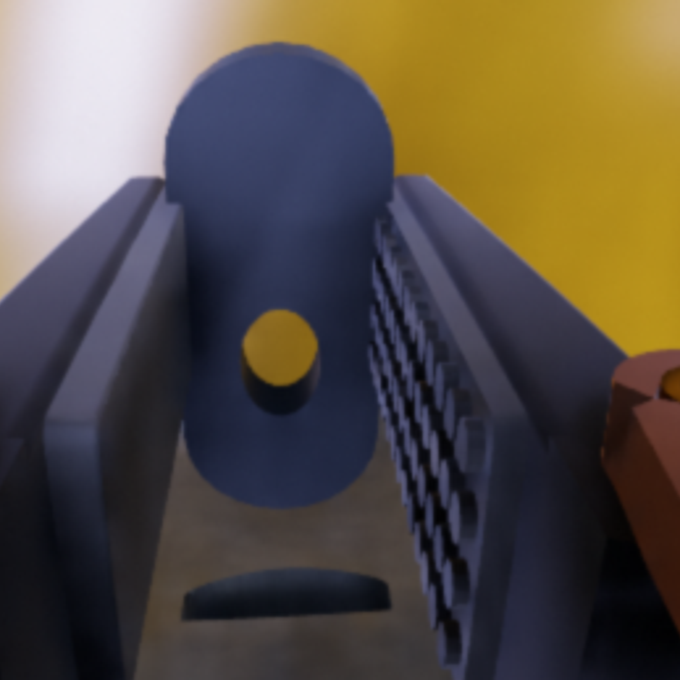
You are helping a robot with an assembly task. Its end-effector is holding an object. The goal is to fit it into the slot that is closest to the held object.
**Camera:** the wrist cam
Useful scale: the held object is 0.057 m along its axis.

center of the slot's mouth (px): (285, 591)
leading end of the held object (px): (280, 494)
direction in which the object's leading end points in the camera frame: [0.01, 0.83, 0.55]
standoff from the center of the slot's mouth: 14.2 mm
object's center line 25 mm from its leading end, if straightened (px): (266, 309)
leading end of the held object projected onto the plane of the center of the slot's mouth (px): (287, 583)

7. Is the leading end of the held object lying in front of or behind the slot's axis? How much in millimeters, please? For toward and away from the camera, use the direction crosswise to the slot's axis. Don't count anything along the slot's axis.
1.8 mm behind

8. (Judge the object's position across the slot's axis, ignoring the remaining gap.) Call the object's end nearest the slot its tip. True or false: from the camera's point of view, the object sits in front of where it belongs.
False

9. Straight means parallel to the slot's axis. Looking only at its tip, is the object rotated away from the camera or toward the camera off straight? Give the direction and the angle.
Away from the camera, 10°

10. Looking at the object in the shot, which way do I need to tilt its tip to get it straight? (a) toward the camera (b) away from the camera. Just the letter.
a
